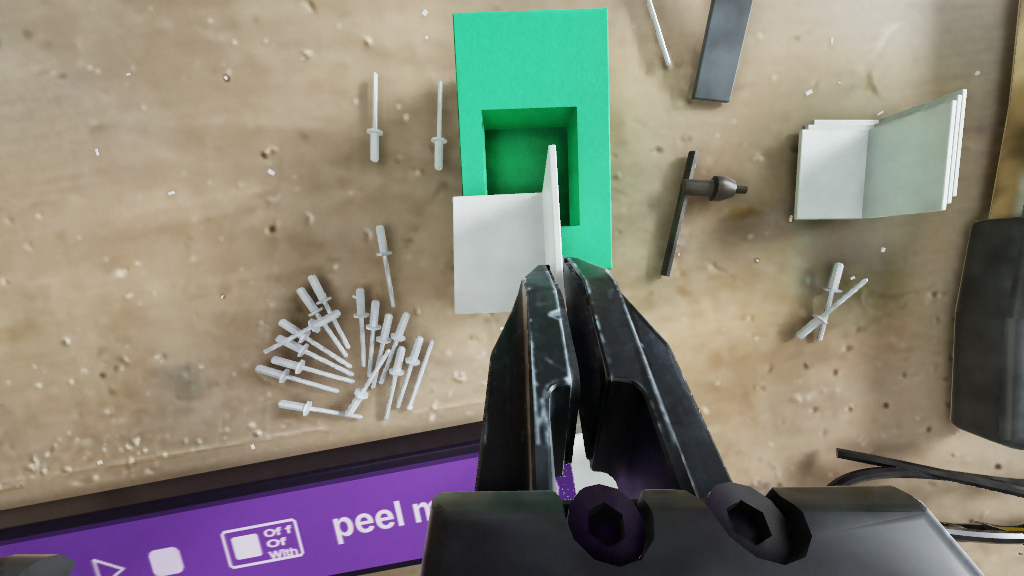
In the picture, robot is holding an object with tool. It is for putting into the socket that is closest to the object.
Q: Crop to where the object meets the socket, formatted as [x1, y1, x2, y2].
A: [290, 0, 780, 490]
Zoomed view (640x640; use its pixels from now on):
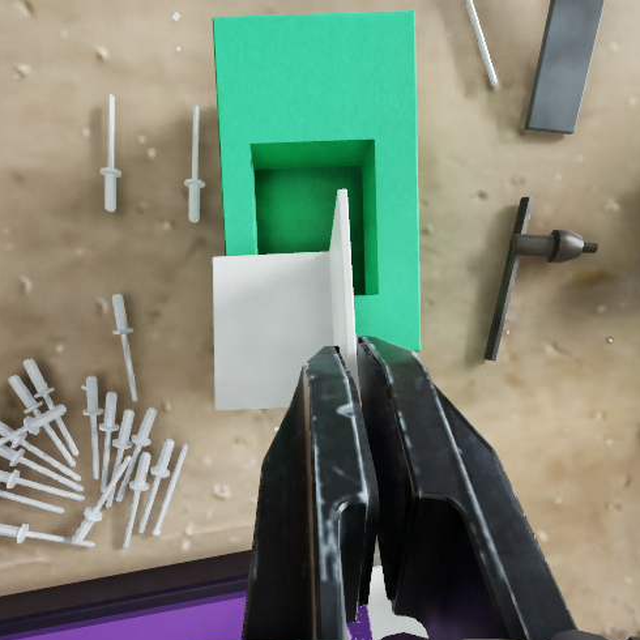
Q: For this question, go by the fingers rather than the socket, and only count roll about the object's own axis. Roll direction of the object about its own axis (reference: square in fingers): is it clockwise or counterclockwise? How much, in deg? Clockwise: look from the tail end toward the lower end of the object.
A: Counterclockwise, 1°
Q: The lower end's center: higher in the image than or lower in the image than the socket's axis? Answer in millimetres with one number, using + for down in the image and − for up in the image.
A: 31
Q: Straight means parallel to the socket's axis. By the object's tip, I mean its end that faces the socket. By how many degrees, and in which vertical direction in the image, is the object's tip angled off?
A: 13° down
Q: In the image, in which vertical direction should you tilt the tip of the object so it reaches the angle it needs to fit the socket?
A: Up
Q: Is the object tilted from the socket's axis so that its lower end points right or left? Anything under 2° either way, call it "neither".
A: Right
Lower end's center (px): (277, 330)
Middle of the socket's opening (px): (315, 220)
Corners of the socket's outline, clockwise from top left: (249, 143), (374, 138), (378, 294), (256, 299)
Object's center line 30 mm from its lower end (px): (269, 297)
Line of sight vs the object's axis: 14°
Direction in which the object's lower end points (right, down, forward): [0.03, 0.13, 0.99]
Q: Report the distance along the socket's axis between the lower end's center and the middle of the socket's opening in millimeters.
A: Can't tell exactly from nearly end-on: roughly 0 to 13 mm. A look from the side would help.
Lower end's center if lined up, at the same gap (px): (317, 213)
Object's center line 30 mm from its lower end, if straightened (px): (276, 329)
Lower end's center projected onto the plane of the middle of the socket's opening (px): (277, 330)
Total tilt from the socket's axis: 13°
